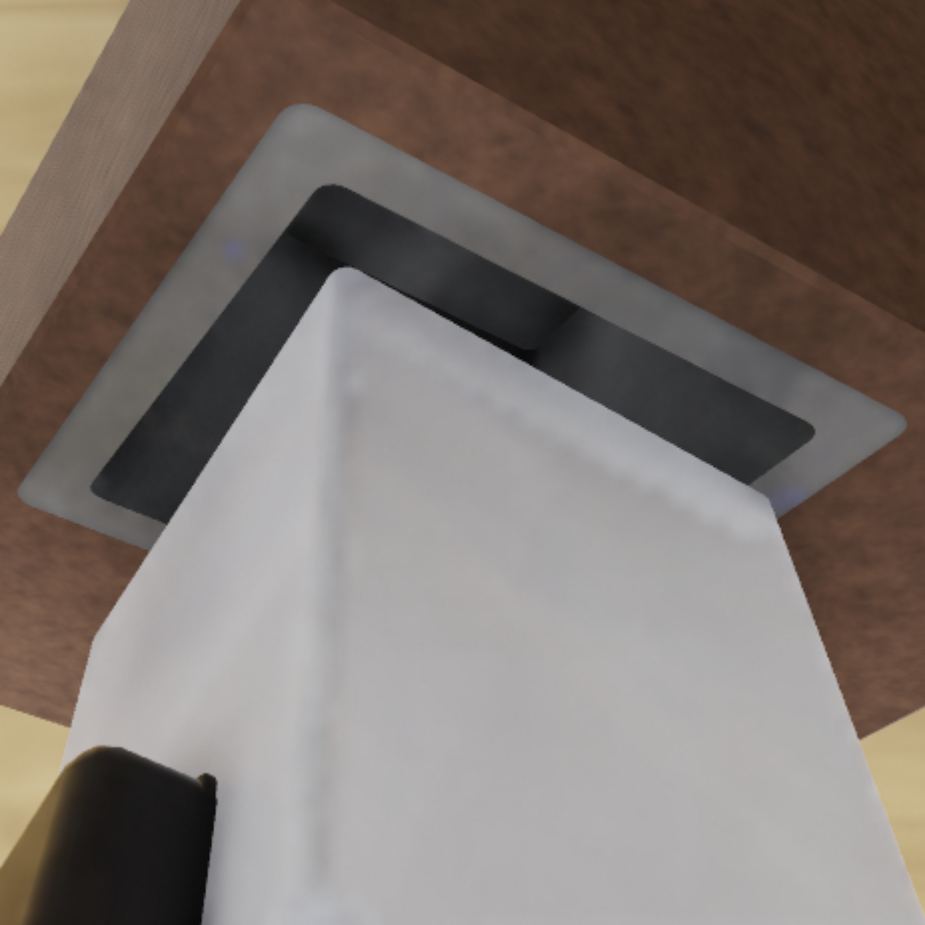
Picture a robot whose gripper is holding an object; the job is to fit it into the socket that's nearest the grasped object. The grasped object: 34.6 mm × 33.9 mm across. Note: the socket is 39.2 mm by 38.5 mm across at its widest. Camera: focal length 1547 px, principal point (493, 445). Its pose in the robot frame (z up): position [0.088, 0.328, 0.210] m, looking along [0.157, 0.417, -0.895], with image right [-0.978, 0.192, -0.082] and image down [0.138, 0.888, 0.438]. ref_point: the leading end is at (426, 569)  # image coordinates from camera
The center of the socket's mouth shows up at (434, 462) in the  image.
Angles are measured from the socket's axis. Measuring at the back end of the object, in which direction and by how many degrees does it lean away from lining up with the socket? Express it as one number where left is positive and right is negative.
-5°
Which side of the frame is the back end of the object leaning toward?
Right
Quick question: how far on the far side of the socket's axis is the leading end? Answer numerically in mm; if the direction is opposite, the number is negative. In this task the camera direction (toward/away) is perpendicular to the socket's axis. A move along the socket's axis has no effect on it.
0.5
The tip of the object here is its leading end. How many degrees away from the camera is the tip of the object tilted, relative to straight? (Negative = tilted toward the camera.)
21°
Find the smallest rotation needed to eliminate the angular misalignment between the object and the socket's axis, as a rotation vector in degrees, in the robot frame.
[-18, 11, -4]
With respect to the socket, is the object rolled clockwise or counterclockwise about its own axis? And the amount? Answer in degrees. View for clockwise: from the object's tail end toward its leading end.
0°
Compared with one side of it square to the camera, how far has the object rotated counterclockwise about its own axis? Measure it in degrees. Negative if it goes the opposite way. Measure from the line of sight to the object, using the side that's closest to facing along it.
-34
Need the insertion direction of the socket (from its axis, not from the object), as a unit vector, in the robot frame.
[-0.08, -0.43, -0.90]
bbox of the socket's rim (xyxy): [84, 176, 824, 658]
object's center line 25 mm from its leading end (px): (436, 840)
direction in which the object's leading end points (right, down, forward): [-0.06, -0.53, 0.85]
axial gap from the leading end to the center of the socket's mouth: 8.8 mm
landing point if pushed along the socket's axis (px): (438, 467)
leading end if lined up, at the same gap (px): (422, 565)
